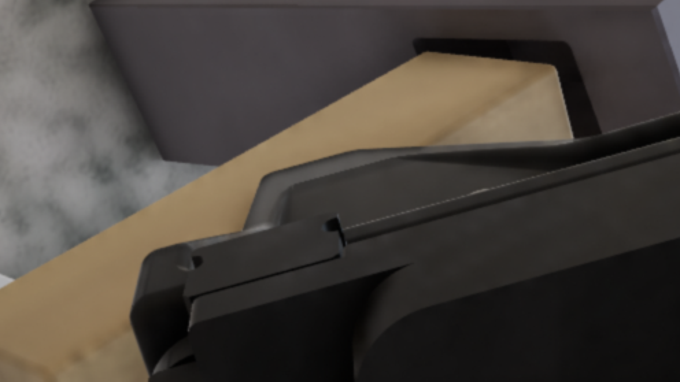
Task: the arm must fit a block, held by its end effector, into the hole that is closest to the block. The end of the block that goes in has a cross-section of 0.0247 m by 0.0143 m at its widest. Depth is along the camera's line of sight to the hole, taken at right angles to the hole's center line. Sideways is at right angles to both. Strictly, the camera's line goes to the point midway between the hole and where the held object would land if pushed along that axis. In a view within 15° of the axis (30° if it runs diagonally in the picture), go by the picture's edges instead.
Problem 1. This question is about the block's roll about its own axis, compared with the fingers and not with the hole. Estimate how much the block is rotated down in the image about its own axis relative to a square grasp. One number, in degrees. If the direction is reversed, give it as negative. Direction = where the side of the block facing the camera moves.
0
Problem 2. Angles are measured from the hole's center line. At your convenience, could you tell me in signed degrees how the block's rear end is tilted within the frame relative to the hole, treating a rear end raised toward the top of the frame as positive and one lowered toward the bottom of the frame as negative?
+9°
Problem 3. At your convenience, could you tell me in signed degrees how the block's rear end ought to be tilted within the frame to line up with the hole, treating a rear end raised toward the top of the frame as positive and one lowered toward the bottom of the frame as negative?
-9°
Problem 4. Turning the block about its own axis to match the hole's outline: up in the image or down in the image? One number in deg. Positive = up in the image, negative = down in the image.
1
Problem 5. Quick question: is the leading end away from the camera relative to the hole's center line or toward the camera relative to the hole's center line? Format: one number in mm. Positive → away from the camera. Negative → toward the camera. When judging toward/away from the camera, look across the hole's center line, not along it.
-2
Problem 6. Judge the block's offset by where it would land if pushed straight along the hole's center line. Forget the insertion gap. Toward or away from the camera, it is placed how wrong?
Too much toward the camera
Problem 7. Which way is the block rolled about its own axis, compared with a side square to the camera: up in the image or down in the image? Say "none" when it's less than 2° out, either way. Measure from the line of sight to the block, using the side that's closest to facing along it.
down
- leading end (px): (502, 105)
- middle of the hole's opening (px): (507, 95)
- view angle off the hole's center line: 51°
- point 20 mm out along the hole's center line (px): (416, 180)
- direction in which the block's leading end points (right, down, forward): [0.68, -0.37, 0.63]
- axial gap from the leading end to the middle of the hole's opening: 3 mm
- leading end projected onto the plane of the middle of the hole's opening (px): (516, 91)
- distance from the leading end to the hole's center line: 2 mm
